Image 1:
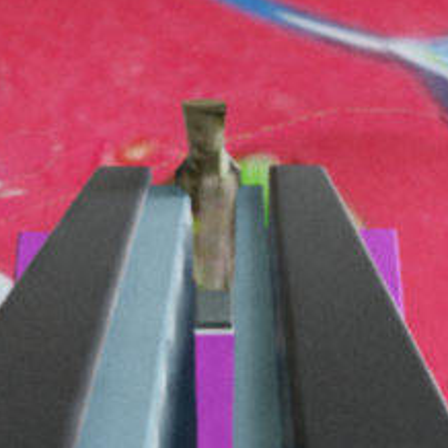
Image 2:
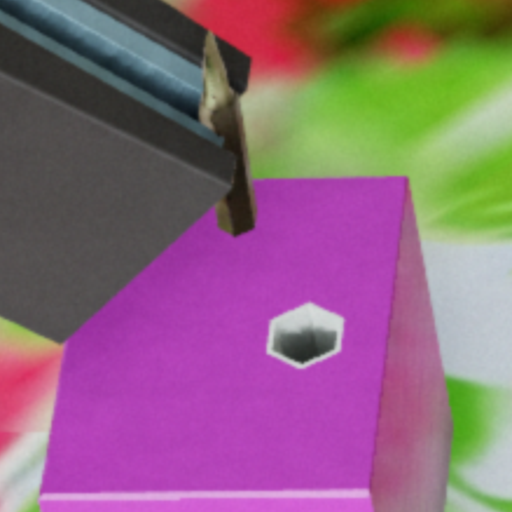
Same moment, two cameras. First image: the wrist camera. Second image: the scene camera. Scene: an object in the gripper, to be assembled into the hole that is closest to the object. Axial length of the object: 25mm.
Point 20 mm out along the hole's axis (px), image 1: (209, 214)
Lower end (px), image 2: (238, 221)
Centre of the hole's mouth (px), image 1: (212, 300)
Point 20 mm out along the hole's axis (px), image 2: (277, 199)
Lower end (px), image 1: (214, 271)
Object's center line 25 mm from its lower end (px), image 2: (208, 40)
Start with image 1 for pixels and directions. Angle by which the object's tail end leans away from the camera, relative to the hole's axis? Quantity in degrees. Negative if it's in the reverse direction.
2
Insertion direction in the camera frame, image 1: [0.01, 0.46, 0.89]
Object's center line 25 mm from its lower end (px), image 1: (203, 102)
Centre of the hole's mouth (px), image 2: (305, 335)
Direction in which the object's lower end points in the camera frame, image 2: [0.08, 0.70, 0.71]
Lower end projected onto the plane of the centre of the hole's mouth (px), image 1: (216, 338)
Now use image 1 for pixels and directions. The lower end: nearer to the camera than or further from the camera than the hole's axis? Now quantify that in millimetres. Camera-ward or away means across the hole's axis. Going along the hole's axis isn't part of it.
Nearer, 4.2 mm
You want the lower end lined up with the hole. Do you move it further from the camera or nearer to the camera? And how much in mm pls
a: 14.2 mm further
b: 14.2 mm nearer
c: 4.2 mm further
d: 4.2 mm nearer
c
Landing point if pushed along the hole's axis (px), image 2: (263, 338)
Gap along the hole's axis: 17.3 mm
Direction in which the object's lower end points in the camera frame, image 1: [0.02, 0.49, 0.87]
